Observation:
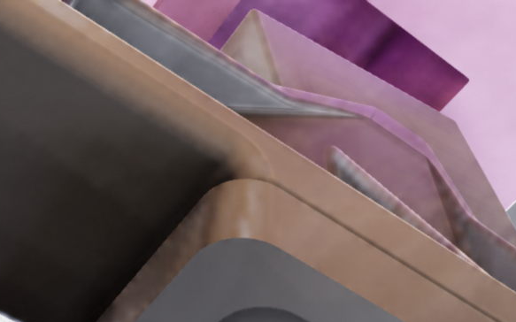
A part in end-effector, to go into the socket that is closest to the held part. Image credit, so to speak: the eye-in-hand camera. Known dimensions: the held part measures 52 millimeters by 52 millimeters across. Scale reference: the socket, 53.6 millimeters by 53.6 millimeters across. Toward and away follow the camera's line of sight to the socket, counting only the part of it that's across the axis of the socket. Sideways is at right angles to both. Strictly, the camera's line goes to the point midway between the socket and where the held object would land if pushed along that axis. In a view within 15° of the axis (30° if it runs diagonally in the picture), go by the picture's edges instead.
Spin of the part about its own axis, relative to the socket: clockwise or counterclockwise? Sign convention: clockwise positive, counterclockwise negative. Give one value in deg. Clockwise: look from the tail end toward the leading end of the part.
-5
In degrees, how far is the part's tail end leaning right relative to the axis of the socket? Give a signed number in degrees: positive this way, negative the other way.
-6
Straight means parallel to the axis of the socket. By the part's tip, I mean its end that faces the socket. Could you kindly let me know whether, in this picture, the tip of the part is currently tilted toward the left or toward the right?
The tip is tilted toward the right.
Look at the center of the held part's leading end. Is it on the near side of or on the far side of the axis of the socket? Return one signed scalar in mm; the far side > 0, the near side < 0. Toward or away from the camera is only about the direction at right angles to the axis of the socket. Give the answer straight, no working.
3.0
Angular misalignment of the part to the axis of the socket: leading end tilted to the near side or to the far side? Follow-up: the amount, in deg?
3° to the near side
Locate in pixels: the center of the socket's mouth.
[297, 119]
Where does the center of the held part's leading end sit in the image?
[279, 161]
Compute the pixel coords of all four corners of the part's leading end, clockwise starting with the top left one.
[252, 5], [456, 120], [298, 272], [103, 202]
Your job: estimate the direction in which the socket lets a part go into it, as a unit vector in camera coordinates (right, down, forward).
[-0.23, -0.63, 0.74]
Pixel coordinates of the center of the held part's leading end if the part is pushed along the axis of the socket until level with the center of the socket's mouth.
[271, 145]
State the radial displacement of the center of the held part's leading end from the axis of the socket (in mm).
7.8
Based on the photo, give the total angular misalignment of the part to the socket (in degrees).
7
